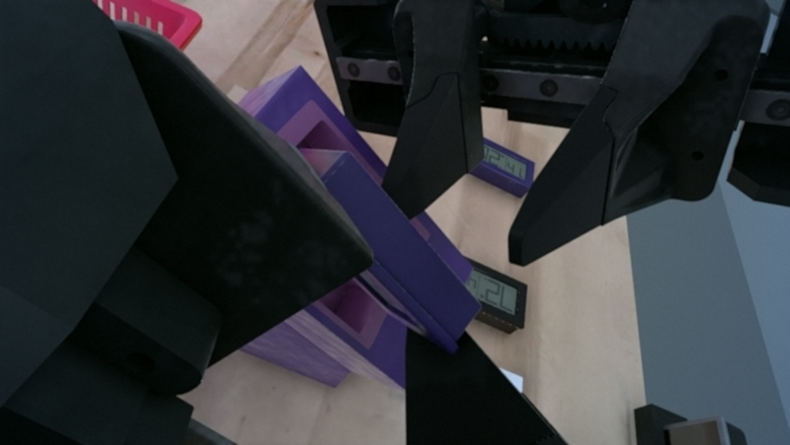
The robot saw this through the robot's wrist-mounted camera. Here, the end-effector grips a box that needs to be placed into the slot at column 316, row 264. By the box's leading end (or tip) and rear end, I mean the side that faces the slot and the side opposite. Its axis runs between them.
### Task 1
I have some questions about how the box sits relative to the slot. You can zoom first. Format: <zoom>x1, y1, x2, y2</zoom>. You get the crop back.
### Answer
<zoom>150, 25, 570, 445</zoom>
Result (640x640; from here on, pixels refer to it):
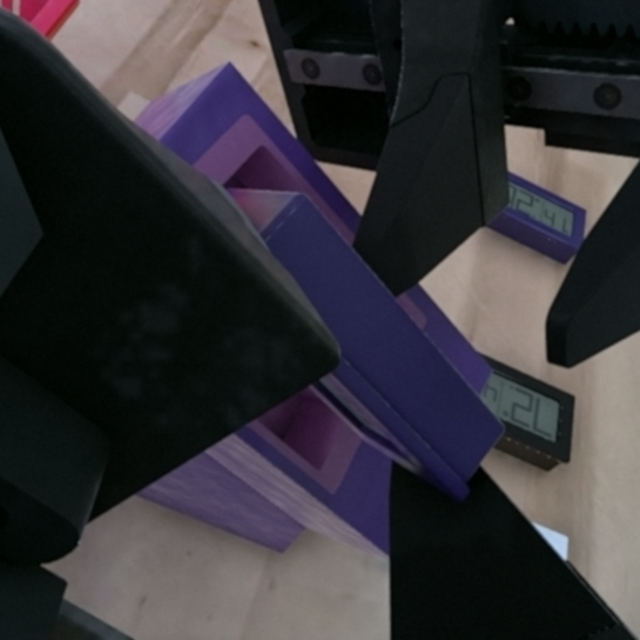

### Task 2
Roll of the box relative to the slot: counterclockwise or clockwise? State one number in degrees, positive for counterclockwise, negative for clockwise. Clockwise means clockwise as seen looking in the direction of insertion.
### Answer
-2

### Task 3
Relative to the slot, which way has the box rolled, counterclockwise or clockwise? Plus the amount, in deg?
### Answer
2° clockwise

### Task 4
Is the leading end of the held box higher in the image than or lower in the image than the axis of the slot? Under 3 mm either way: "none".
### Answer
higher

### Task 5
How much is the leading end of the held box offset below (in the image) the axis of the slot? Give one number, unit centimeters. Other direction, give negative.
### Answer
-0.89

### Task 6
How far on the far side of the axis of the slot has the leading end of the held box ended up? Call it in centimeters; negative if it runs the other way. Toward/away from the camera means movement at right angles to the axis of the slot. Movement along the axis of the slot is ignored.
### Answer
-0.58

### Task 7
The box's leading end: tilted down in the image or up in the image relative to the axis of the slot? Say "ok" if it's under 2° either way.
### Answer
up

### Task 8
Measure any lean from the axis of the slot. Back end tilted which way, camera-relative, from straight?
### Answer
Toward the camera.

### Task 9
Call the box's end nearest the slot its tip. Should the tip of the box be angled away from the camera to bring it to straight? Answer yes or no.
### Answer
no
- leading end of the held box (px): x=299, y=323
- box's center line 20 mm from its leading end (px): x=351, y=345
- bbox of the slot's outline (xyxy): [122, 240, 355, 471]
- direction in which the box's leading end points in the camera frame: [-0.51, -0.15, 0.85]
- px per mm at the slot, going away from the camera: 4.0
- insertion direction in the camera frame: [-0.66, 0.01, 0.75]
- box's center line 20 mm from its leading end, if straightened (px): x=369, y=325
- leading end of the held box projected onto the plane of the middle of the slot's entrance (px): x=233, y=321
